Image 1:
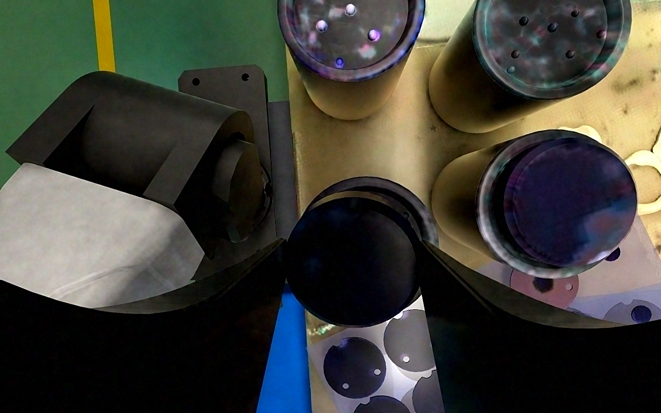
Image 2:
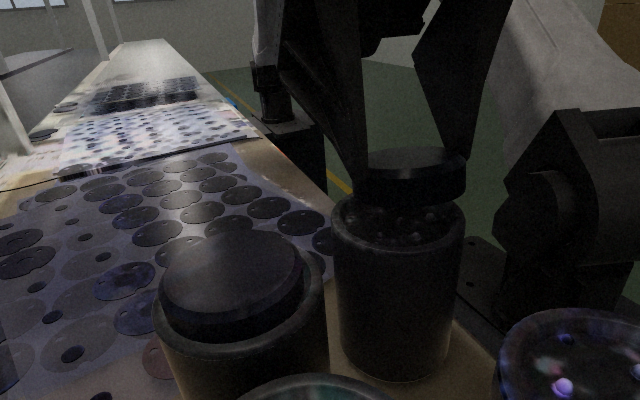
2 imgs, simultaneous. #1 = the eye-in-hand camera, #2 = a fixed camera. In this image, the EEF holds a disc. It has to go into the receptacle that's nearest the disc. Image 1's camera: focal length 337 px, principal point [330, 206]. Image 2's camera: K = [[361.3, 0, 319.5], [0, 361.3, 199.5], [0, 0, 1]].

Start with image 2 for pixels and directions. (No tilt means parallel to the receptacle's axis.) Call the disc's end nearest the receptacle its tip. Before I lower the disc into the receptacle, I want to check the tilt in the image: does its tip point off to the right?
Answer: Yes
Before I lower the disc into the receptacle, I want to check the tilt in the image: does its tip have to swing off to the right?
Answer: No
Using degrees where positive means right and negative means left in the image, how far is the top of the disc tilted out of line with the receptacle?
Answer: -5°
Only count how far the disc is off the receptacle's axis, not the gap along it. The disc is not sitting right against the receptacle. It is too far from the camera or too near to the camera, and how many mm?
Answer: Too far from the camera, by 3.4 mm.
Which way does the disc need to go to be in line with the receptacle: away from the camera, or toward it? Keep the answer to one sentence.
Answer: It needs to go toward the camera.
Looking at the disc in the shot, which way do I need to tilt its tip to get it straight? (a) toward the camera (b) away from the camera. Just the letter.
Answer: b
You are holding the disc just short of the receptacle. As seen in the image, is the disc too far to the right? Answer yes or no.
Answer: Yes
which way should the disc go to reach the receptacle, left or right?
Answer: left
